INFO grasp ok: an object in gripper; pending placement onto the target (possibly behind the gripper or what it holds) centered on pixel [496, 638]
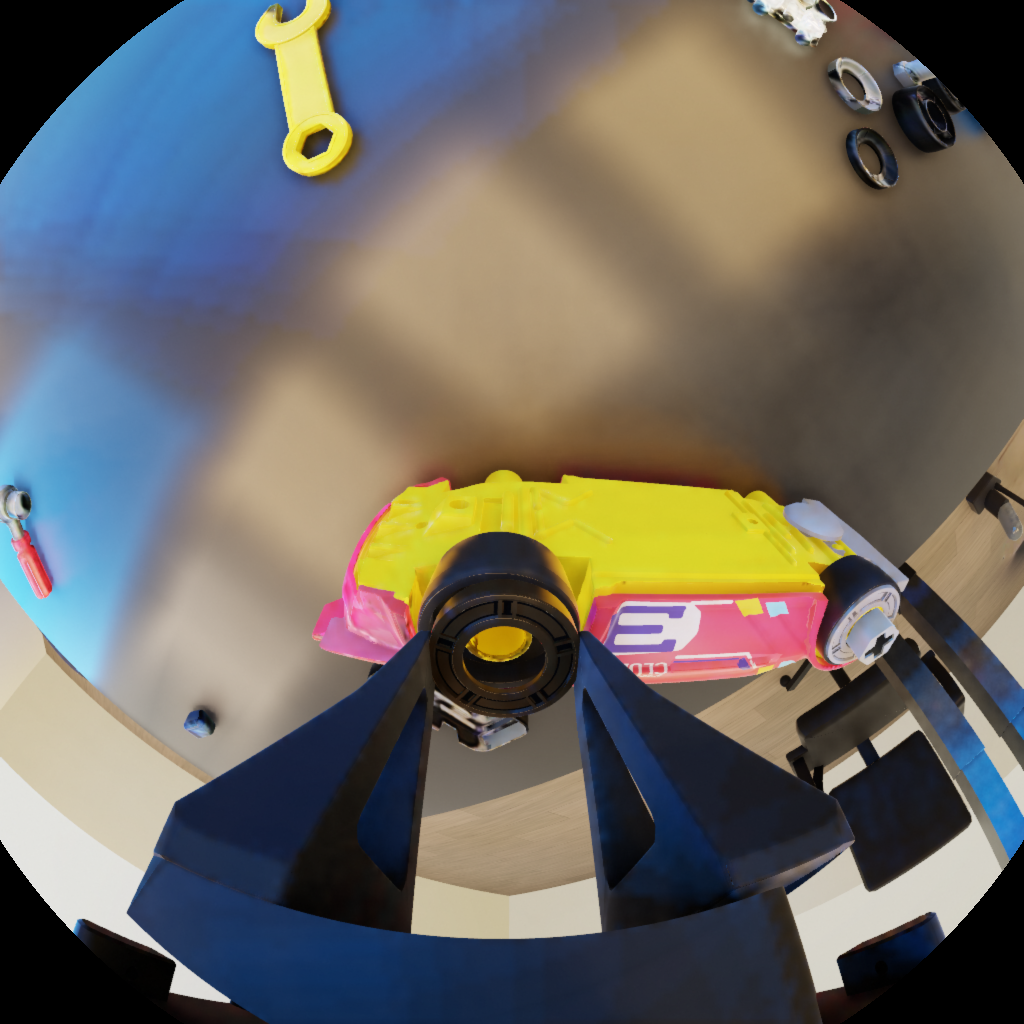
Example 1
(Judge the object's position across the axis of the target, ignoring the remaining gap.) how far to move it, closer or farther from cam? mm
farther, 5 mm
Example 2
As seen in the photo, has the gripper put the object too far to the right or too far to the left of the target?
It has put it too far to the right.
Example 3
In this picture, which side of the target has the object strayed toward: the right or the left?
It has strayed toward the right.
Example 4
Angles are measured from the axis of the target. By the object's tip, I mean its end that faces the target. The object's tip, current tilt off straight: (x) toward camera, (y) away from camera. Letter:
y
